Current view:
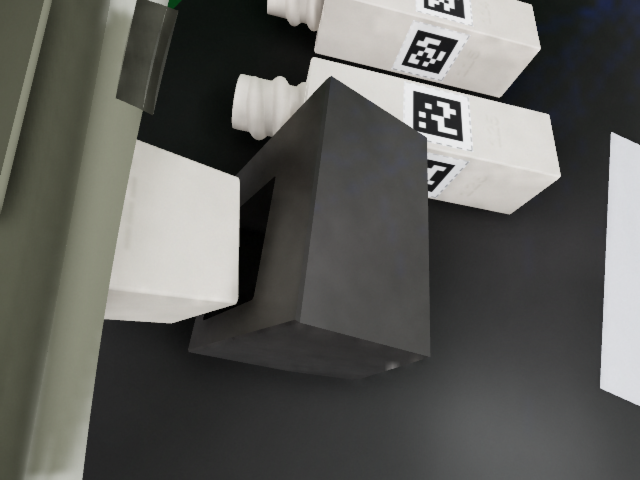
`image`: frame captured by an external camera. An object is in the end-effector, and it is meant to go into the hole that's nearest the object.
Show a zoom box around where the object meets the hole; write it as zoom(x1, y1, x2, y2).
zoom(60, 100, 400, 440)
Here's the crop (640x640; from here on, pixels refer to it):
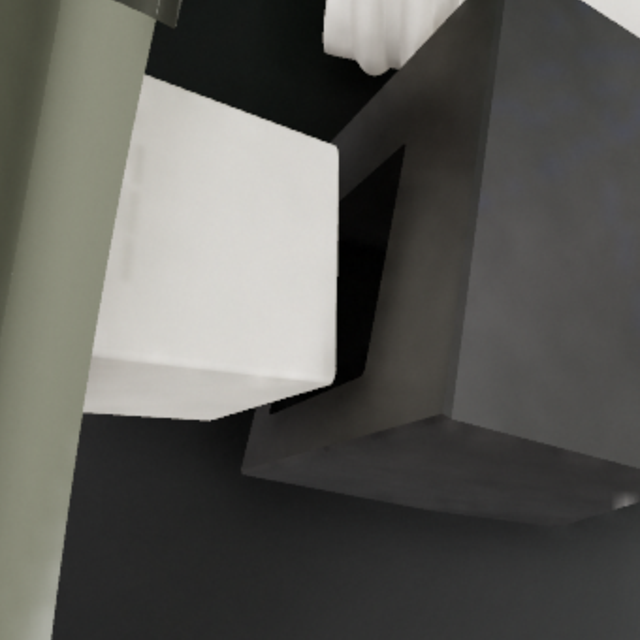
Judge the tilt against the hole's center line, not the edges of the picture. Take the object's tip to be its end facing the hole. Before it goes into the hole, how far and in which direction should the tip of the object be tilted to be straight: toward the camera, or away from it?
14° toward the camera
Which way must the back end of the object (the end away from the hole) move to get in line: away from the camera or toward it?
Away from the camera
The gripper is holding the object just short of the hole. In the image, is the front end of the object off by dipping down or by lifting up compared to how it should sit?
up
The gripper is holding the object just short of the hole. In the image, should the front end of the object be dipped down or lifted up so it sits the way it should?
down
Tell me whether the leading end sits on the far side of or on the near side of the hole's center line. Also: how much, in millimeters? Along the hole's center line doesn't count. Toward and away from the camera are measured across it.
Near side, 0.8 mm
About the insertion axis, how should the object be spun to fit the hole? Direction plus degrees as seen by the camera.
CW 2°
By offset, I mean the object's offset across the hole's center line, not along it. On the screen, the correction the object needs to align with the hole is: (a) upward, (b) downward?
(a) upward
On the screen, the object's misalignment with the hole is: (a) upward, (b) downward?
(b) downward
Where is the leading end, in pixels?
[273, 290]
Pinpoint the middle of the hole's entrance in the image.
[333, 285]
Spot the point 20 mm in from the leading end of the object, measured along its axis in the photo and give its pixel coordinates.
[122, 259]
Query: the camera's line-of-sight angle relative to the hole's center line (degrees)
72°
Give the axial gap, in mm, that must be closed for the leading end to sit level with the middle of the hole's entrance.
8.1 mm
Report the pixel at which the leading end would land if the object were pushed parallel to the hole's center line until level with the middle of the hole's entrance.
[328, 307]
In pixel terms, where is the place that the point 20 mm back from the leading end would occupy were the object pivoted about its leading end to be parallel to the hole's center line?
[119, 240]
